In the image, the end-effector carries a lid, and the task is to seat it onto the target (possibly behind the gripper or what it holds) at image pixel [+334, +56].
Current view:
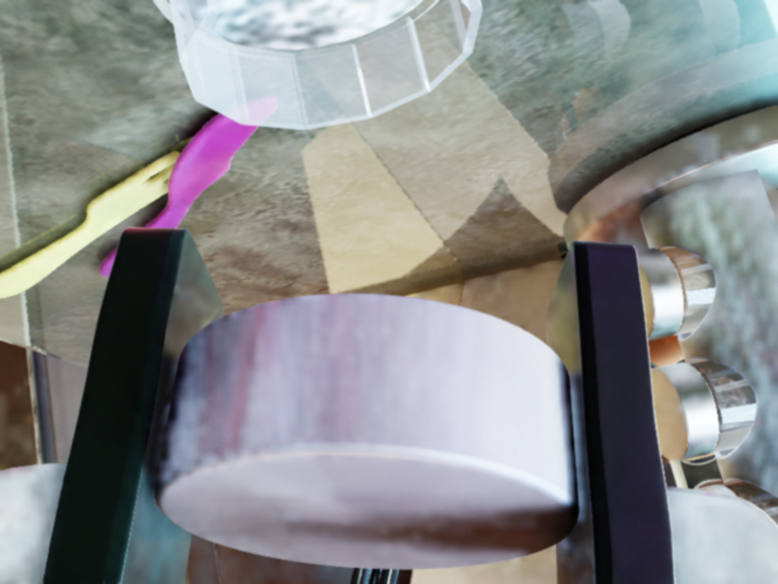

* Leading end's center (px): [374, 389]
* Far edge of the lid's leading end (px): [380, 454]
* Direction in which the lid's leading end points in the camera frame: [0.04, -0.86, 0.50]
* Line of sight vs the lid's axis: 66°
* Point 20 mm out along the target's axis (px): [367, 206]
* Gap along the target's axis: 41 mm
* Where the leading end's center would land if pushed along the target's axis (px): [307, 69]

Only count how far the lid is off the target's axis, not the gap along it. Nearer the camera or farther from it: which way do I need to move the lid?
Nearer the camera.

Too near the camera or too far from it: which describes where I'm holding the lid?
Too far from it.

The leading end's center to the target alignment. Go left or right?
Right

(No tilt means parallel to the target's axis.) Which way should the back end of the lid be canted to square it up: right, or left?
It should be canted right.

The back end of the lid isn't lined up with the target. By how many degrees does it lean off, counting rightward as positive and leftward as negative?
-14°

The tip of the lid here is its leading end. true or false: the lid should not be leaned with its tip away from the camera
true

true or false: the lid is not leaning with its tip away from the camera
false
